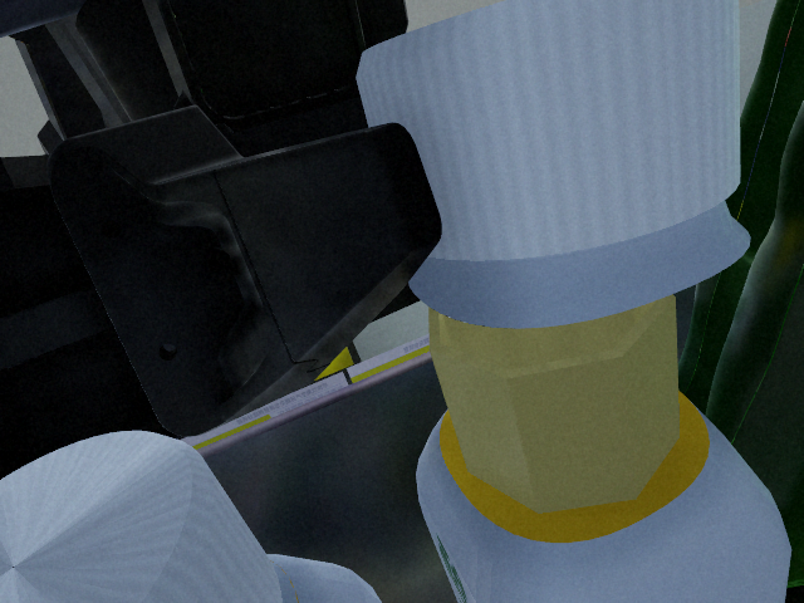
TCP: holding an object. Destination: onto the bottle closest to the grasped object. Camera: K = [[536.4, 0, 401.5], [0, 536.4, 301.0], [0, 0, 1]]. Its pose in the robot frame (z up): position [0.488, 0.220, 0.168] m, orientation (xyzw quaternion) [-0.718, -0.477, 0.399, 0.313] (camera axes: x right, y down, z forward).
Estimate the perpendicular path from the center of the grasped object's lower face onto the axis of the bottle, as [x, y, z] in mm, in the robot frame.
[-2.1, -2.8, 0.0]

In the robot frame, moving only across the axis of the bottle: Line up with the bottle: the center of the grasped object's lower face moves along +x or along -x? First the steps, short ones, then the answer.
Move right ≈ -3.4 mm, along [0.38, 0.92, 0.00]
Move farther from the camera ≈ 0.9 mm, along [-0.92, 0.38, 0.00]
x: -3.4 × 0.38 + 0.9 × -0.92 = -2.1 mm
=> -x

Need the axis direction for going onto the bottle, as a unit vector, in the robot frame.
[0.00, 0.00, -1.00]

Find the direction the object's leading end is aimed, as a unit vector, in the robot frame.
[0.12, -0.06, -0.99]

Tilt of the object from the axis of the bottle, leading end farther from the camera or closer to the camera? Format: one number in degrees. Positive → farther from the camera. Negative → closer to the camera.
-8

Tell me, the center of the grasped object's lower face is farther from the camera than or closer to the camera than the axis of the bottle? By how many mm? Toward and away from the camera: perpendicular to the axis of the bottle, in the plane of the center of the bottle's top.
0.9 mm closer

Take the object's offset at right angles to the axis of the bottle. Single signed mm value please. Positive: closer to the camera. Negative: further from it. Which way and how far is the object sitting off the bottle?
0.9

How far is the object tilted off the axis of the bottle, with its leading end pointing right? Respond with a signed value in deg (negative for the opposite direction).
-1

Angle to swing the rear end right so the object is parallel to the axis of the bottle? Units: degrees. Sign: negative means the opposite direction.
-1

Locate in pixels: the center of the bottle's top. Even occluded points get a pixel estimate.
[538, 297]

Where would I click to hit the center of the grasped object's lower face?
[559, 251]

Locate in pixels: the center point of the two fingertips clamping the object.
[602, 126]

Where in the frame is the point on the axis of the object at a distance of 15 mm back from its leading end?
[541, 123]

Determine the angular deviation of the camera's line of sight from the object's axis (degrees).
70

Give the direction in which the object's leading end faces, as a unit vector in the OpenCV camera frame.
[0.24, 0.90, 0.37]

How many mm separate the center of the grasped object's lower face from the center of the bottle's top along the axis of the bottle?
6.6 mm

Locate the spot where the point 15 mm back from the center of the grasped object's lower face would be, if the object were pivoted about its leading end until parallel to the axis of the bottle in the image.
[540, 127]

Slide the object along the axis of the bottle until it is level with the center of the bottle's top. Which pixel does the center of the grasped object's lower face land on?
[566, 297]
